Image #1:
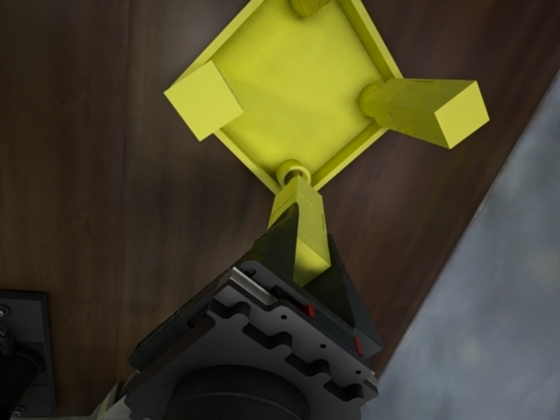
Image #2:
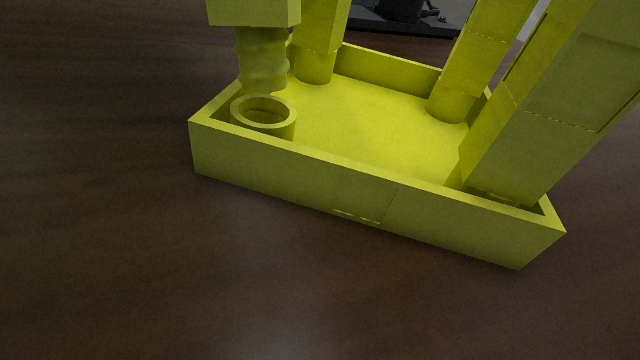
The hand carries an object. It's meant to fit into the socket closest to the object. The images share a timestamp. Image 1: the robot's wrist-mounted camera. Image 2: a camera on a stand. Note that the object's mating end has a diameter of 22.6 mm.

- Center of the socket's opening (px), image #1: x=295, y=180
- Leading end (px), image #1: x=298, y=185
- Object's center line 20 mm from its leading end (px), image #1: x=298, y=193
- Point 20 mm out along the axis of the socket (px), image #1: x=300, y=188
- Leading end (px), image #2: x=264, y=86
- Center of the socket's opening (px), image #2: x=264, y=109
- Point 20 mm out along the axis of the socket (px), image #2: x=266, y=69
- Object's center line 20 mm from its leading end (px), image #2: x=260, y=38
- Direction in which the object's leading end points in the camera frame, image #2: [-0.02, 0.85, 0.52]
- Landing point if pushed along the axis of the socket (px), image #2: x=263, y=110
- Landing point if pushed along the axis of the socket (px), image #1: x=295, y=181
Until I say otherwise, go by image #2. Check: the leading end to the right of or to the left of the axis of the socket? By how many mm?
1 mm left
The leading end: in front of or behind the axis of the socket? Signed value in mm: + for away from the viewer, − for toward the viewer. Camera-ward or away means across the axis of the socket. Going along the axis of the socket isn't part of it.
-1
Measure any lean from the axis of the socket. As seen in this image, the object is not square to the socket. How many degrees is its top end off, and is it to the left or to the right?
8.0 degrees, to the left
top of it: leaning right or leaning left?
left
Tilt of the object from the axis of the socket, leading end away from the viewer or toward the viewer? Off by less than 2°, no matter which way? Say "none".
Toward
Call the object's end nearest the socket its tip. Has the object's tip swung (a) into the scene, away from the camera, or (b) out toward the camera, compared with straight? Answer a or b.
b
